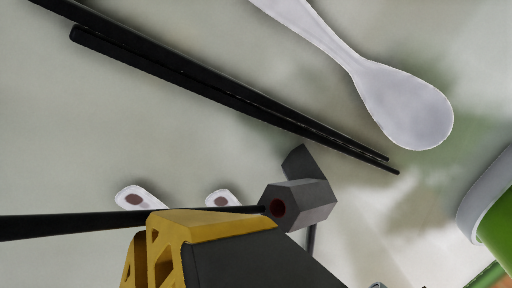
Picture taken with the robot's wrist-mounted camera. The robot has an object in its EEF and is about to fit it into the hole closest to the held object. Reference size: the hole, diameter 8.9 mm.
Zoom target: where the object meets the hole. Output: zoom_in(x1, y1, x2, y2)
zoom_in(200, 160, 300, 260)
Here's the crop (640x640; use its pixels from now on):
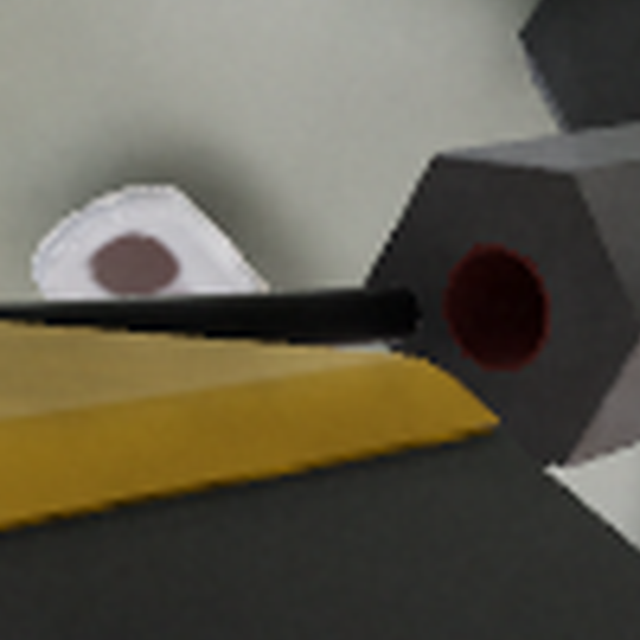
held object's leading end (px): [406, 312]
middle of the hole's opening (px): [496, 308]
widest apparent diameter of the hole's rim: 118 px
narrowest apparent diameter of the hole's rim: 95 px
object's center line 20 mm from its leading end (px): [239, 325]
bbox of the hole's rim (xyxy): [448, 250, 546, 367]
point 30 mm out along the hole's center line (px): [250, 369]
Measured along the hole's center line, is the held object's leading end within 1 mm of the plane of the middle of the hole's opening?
yes
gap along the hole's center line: 0.0005 m
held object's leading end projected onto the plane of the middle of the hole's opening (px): [410, 311]
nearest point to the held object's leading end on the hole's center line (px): [492, 309]
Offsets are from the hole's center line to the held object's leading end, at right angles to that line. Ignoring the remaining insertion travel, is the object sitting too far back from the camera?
Yes.
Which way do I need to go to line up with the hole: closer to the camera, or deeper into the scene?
Closer to the camera.
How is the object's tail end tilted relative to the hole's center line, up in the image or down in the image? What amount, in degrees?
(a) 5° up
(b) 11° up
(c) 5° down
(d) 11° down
a
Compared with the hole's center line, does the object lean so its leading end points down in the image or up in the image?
down
